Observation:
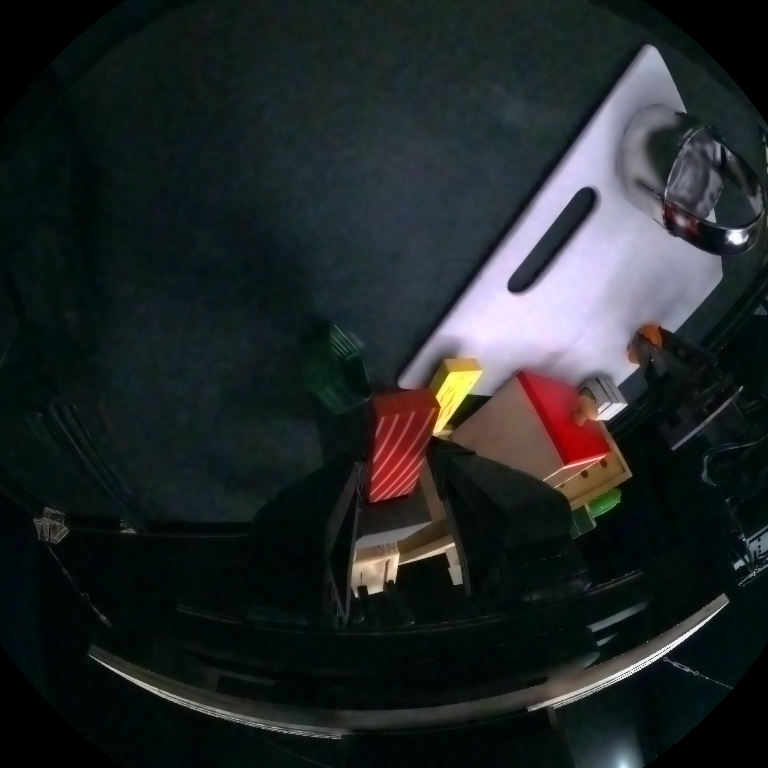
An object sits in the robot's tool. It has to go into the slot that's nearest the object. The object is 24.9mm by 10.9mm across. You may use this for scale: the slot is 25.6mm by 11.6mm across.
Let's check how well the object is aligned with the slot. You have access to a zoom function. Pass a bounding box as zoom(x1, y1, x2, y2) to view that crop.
zoom(320, 390, 500, 570)
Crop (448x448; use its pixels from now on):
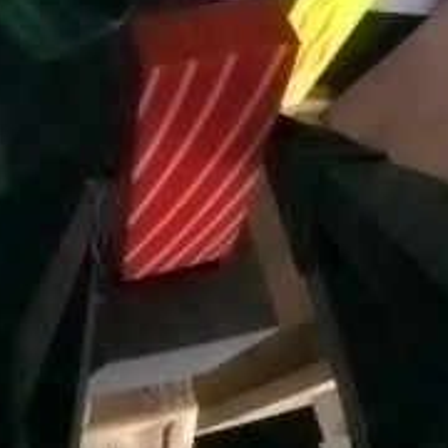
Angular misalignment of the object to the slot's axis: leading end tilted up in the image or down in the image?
down
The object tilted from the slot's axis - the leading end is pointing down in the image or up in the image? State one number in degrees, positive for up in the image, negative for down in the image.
-3
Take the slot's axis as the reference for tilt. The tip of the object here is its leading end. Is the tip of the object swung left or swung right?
It's swung right.
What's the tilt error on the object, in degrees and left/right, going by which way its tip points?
14° right
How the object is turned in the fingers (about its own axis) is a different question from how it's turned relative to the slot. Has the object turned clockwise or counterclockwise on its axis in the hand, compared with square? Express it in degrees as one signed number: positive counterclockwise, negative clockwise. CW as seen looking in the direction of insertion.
14
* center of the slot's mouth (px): (162, 254)
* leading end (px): (170, 248)
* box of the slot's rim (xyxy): [103, 223, 220, 286]
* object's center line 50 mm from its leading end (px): (195, 124)
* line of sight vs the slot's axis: 28 deg
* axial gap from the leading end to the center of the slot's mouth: 4 mm
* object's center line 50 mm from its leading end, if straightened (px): (265, 144)
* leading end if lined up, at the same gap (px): (168, 248)
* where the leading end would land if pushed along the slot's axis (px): (164, 254)
